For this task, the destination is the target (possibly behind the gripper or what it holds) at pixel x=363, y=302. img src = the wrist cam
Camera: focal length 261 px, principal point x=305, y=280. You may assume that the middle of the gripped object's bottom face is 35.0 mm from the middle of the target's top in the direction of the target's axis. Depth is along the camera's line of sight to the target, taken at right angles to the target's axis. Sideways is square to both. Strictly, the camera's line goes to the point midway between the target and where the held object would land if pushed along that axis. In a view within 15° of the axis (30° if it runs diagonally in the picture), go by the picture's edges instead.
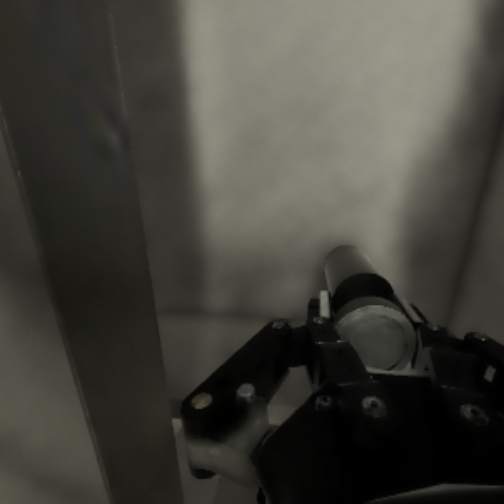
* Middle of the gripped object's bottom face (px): x=367, y=332
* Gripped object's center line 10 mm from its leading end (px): x=371, y=342
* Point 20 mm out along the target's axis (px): x=369, y=316
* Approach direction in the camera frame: [0.02, -0.33, 0.94]
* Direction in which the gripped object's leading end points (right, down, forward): [0.06, -0.28, 0.96]
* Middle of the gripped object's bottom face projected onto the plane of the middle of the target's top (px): x=356, y=305
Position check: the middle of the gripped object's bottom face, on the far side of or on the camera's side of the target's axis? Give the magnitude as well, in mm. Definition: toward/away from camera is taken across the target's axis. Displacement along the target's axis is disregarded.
Far side, 0.1 mm
